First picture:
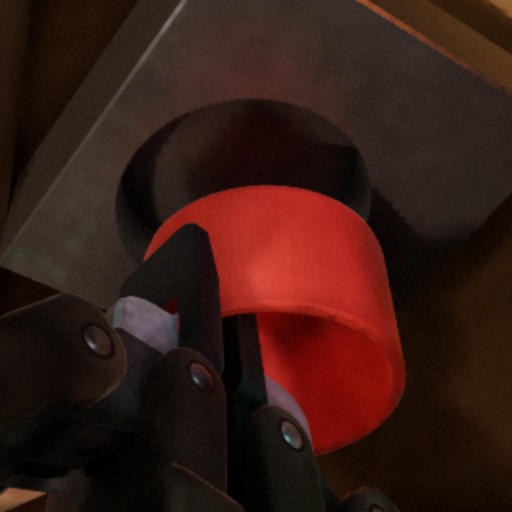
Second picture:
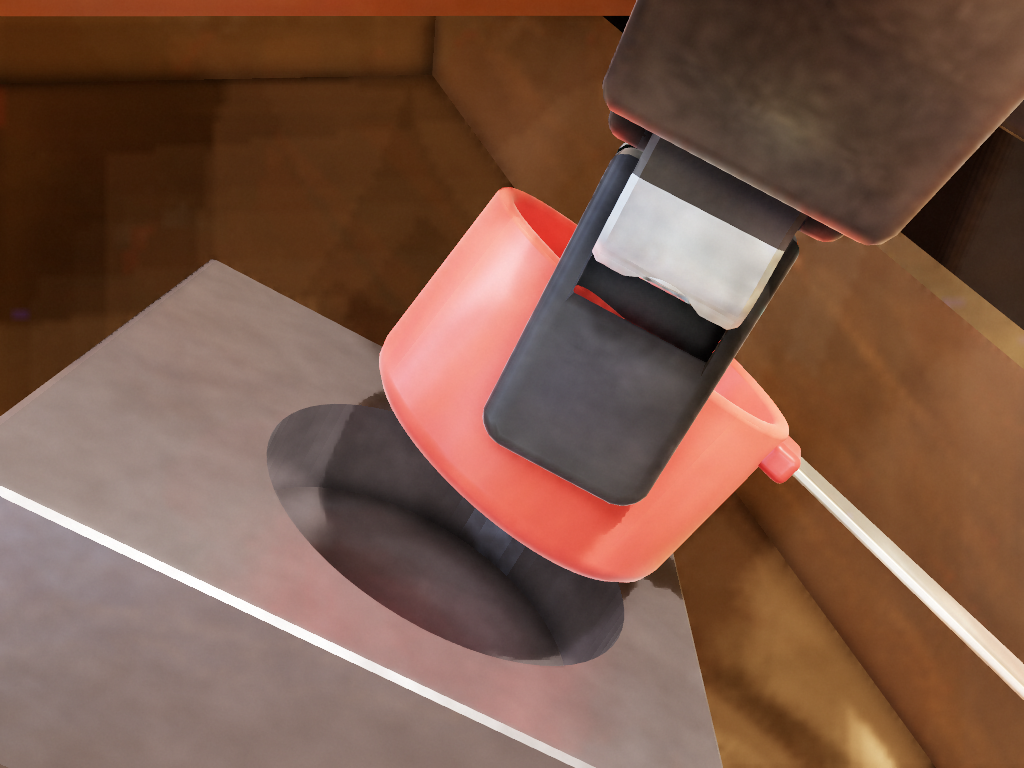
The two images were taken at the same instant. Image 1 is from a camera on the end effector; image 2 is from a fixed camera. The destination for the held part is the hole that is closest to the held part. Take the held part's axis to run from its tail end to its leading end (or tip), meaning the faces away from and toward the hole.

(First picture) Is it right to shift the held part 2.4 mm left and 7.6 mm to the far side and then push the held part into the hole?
Not yet. That move goes the wrong way. Tilt the held part's tail end 5.2° right and 8.4° to the near side, pivoting on its leading end. Shift the held part 2.4 mm left and 7.6 mm to the near side. Then guide it straight in.
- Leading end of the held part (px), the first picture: (263, 261)
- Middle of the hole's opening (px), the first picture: (245, 208)
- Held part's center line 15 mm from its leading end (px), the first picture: (265, 319)
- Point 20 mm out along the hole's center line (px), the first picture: (253, 270)
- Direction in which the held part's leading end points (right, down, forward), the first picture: [-0.03, -0.59, 0.81]
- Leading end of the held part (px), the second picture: (510, 462)
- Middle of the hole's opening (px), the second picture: (453, 519)
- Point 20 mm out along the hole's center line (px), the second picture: (520, 408)
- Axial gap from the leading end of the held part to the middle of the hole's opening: 9.2 mm
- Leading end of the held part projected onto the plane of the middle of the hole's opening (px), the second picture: (481, 510)
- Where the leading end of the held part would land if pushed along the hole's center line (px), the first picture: (259, 233)
